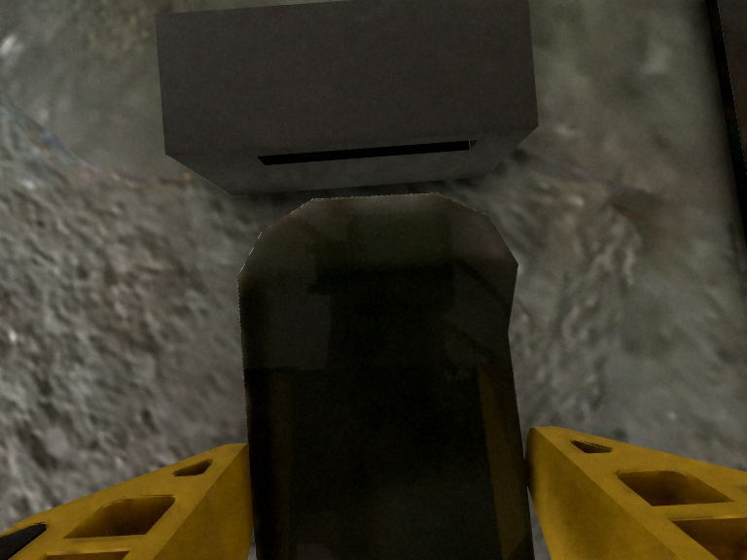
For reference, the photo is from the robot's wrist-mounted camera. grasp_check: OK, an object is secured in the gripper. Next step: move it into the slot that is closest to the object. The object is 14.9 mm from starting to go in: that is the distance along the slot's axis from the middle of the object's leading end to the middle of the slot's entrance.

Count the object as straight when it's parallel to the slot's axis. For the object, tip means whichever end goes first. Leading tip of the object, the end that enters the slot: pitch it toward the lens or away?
Away
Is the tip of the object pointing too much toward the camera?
Yes
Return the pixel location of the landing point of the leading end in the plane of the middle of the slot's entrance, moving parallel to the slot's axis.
[365, 124]
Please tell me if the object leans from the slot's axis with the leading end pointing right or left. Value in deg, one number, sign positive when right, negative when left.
0
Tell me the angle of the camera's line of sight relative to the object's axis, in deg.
80
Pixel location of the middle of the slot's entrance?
[367, 153]
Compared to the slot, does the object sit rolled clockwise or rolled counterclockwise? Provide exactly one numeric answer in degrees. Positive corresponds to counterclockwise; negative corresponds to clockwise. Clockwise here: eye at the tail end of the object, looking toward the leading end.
+1
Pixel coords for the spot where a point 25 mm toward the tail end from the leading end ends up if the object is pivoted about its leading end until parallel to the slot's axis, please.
[380, 316]
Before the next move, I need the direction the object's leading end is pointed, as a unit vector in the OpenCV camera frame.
[-0.08, -1.00, -0.02]
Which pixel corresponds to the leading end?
[370, 196]
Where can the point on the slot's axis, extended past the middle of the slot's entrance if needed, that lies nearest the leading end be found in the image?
[372, 211]
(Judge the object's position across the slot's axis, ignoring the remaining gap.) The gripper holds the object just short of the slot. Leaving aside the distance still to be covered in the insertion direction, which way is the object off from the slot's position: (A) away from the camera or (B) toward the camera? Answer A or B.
B
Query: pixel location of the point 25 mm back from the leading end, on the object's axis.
[380, 316]
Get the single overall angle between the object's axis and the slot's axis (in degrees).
2
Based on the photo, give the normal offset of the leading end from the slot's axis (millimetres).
19.4
